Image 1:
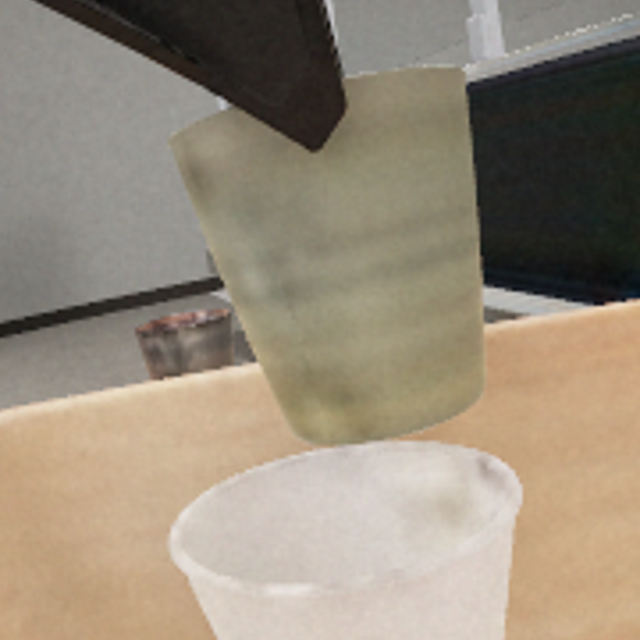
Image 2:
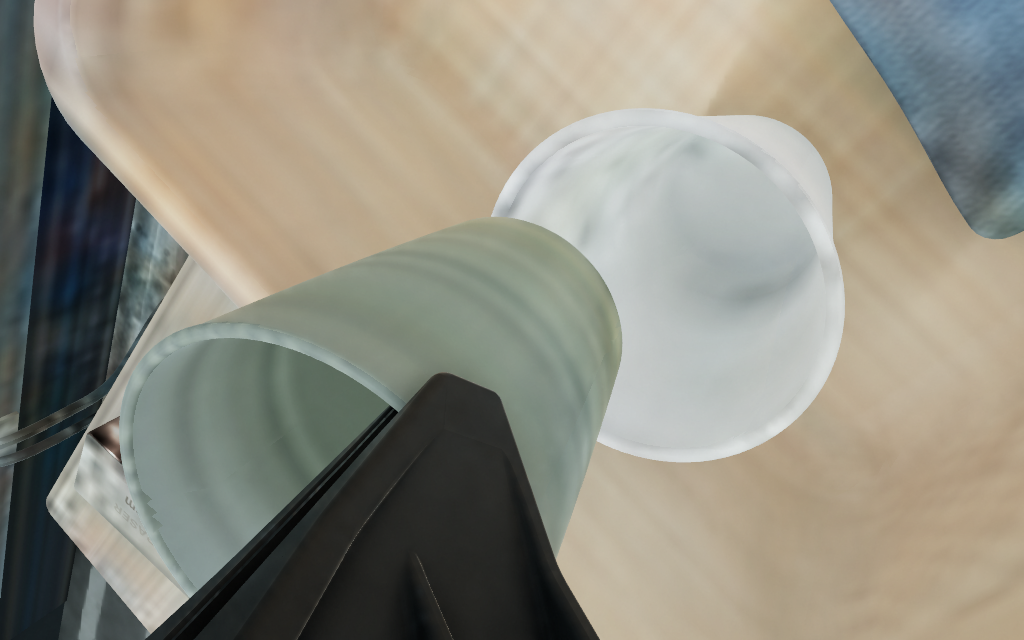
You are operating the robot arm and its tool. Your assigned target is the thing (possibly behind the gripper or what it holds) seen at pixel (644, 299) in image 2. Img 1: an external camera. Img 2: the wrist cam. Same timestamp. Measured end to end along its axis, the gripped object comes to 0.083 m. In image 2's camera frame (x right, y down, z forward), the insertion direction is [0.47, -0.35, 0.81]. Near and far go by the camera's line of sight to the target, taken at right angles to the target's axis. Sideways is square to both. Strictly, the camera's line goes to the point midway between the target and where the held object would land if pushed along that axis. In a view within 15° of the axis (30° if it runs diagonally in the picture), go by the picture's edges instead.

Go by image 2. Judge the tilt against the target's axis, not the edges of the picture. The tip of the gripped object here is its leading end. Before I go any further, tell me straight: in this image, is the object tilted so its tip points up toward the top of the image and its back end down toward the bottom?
Yes
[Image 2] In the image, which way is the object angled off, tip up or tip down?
Tip up
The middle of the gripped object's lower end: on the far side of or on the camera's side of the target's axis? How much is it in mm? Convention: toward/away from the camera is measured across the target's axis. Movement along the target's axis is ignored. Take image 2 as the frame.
21.6 mm to the far side
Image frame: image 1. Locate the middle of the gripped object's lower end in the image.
(389, 411)
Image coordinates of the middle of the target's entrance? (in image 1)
(342, 501)
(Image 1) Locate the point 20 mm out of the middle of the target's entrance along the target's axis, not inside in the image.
(330, 424)
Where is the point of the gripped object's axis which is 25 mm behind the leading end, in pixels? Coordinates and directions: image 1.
(367, 321)
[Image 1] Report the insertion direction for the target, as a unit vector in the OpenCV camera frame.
[0.13, 0.96, 0.26]
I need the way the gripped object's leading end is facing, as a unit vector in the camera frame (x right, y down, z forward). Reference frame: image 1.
[0.22, 0.94, 0.25]
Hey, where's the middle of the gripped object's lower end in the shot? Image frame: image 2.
(517, 320)
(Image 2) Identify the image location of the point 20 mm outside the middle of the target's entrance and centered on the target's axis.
(612, 329)
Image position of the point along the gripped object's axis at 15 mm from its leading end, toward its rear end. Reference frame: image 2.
(489, 349)
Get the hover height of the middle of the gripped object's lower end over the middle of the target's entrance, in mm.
14.4
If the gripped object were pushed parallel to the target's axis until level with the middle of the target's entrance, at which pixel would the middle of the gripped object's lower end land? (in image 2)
(543, 300)
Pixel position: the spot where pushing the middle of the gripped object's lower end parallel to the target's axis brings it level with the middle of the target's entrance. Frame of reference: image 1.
(396, 462)
